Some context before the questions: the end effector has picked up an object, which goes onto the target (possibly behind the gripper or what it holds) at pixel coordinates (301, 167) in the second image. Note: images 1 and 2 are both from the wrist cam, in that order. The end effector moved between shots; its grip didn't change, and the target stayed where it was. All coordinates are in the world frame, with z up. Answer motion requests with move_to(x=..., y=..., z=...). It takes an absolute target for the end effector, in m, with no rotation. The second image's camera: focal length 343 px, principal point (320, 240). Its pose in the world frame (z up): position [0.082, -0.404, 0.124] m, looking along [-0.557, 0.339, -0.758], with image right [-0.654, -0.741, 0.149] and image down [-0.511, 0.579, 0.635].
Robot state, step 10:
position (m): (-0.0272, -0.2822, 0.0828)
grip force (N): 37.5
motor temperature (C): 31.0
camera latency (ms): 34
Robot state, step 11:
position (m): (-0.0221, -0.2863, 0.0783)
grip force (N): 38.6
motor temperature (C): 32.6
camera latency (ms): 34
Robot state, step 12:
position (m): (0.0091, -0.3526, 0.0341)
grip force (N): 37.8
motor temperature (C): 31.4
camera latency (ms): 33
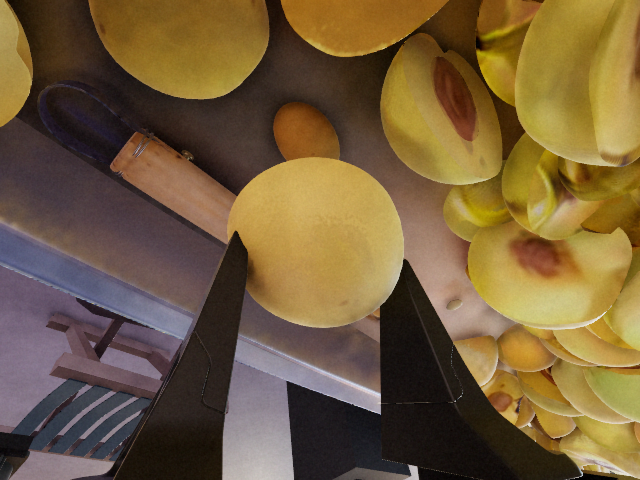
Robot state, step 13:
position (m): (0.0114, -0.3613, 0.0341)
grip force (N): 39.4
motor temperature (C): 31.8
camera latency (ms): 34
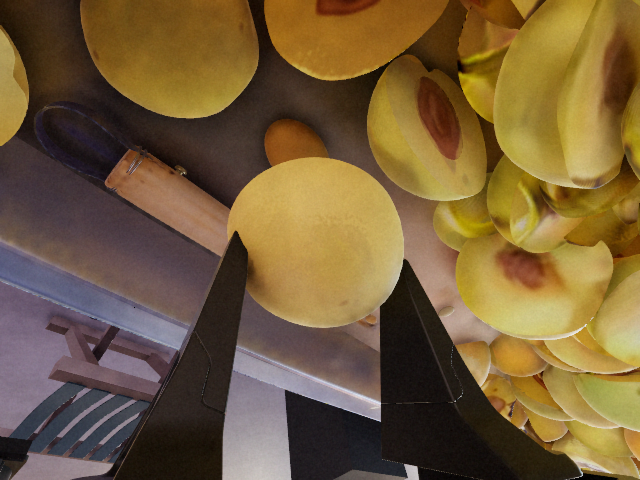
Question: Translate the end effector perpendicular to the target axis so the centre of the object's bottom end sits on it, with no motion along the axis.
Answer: move_to(x=0.0135, y=-0.3624, z=0.0341)
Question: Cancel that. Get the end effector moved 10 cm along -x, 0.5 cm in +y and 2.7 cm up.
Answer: move_to(x=-0.0886, y=-0.3563, z=0.0611)
